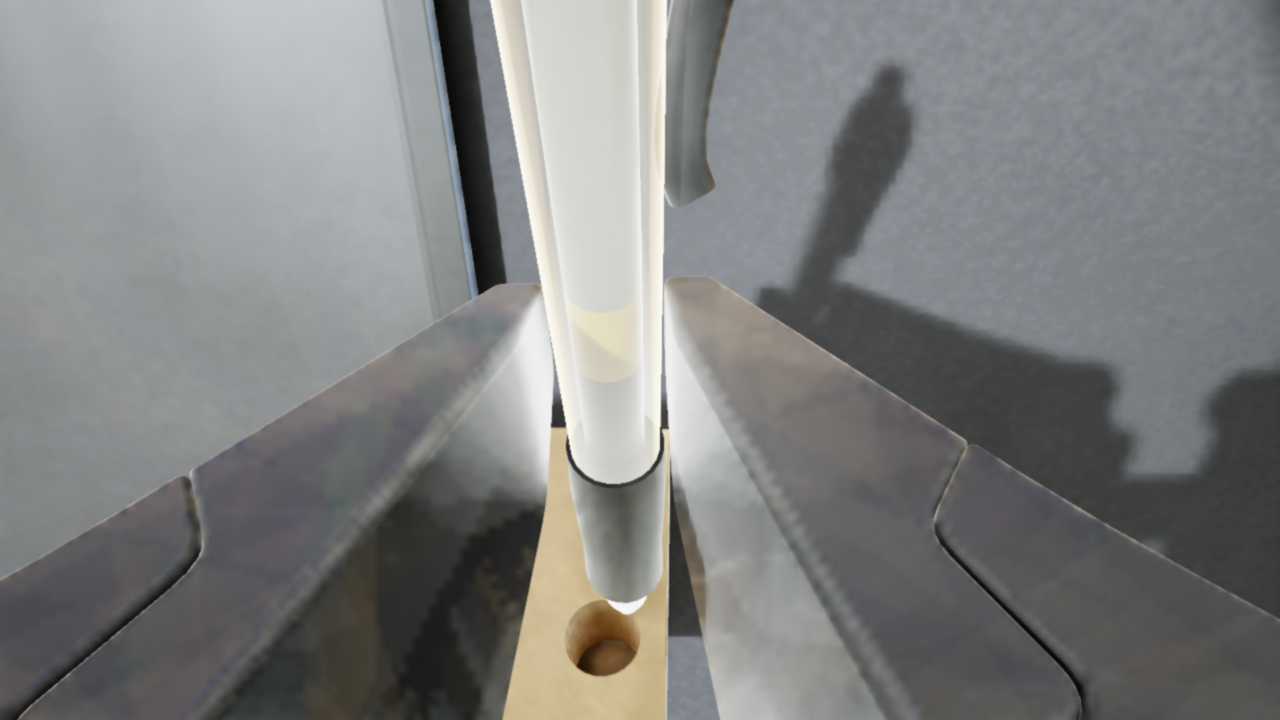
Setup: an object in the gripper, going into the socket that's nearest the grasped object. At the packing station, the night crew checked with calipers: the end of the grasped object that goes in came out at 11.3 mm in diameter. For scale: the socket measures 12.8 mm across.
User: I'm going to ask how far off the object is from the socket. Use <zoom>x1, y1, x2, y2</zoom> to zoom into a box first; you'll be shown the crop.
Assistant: <zoom>480, 420, 730, 670</zoom>
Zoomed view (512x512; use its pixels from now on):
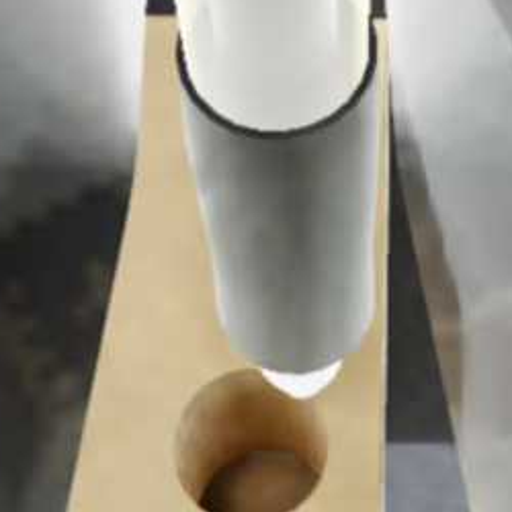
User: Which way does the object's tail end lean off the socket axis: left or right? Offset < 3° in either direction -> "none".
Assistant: none
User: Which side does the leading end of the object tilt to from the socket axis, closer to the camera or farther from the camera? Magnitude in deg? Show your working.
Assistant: If it were straight, the object would be seen about 21° from end-on
It's seen about 18° from end-on
Its tail end leans 21 - 18 = 3° closer to the camera, so its leading end points farther from the camera
=> farther, 3°
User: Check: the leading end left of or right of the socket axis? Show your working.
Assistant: Leading end at (302, 375), socket at (250, 444)
Gap along the axis ≈ 6.0 mm
Pushed straight in, it lands at (304, 402)
Its miss has a component of 60.0 px right
Scale that way ≈ 12.04 px/mm
Offset = 60.0 / 12.04 = 5.0 mm
=> right
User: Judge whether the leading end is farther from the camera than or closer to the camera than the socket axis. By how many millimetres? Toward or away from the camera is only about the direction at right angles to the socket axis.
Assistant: farther, 2.7 mm
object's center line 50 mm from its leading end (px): (278, 91)
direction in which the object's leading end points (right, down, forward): [0.01, 0.57, 0.82]
